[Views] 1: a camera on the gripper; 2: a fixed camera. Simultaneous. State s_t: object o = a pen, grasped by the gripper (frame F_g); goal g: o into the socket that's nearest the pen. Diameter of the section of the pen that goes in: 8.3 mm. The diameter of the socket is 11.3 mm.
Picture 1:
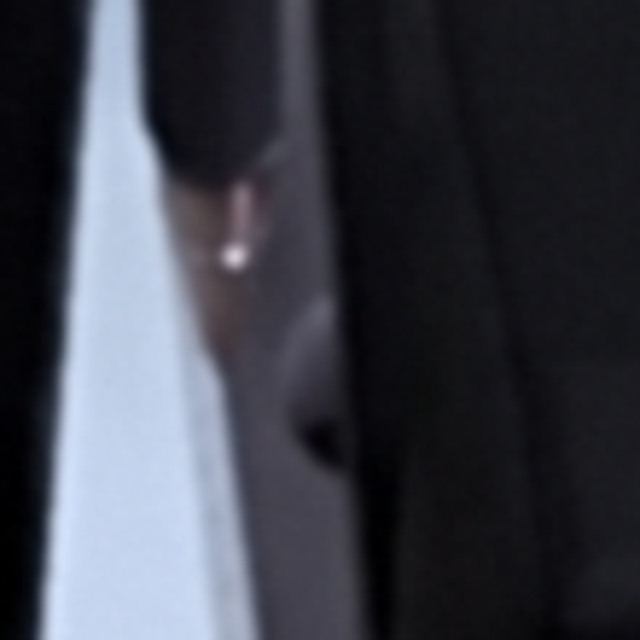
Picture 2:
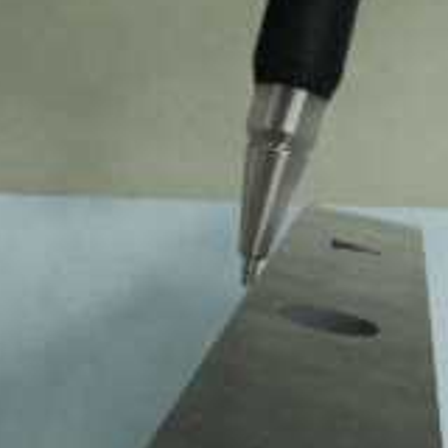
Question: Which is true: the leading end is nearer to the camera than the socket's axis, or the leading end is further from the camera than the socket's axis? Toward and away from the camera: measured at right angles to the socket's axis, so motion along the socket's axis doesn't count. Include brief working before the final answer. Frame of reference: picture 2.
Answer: Picture 2: leading end at (244, 285), socket at (328, 320)
Picture 1: leading end at (220, 374), socket at (357, 380)
Let g be the gap along the axis, d the offset away from picture 2's camera, and s the offset to the right in picture 2
s ≈ -9.7 mm
In picture 2 it looks 1.7 mm out along the axis: 0.98 g + 0.21 d + 0.01 s = 1.7
In picture 1 it looks -0.9 mm out along the axis: 0.38 g + 0.86 d + 0.35 s = -0.9
Solving: g = 1.3 mm, d = 2.3 mm
=> further
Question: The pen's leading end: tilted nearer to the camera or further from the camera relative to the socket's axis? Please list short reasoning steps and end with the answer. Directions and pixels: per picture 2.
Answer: If it were straight, the pen would be seen about 79° from end-on
It's seen about 92° from end-on
Its rear end leans 92 - 79 = 13° further from the camera, so its leading end points nearer to the camera
=> nearer
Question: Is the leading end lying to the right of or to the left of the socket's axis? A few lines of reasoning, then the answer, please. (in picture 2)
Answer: Leading end at (244, 285), socket at (328, 320)
Gap along the axis ≈ 1.4 mm
Pushed straight in, it lands at (242, 298)
Its miss has a component of 88.7 px to the left
Scale that way ≈ 9.17 px/mm
Offset = 88.7 / 9.17 = 9.7 mm
=> left
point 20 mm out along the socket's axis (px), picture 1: (370, 234)
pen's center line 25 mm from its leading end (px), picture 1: (214, 99)
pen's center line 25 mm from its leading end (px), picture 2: (297, 68)
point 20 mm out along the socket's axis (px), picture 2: (365, 139)
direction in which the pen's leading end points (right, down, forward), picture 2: [-0.22, 0.95, -0.23]
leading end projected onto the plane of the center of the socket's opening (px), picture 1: (219, 383)
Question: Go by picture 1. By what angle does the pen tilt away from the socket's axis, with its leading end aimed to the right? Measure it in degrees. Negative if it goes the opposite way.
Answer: 3
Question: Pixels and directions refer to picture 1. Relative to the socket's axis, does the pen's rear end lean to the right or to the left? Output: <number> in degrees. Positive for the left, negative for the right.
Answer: 3
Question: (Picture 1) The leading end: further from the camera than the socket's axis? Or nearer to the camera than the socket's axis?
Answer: nearer
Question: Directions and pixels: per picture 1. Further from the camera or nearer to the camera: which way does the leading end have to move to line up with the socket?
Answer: further
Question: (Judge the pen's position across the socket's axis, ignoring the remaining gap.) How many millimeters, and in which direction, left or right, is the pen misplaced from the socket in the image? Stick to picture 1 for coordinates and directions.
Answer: 9.9 mm, left
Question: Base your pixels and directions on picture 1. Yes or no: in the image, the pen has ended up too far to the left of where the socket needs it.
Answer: Yes
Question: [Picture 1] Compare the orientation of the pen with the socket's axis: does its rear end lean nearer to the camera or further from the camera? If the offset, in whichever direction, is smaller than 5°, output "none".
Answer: further
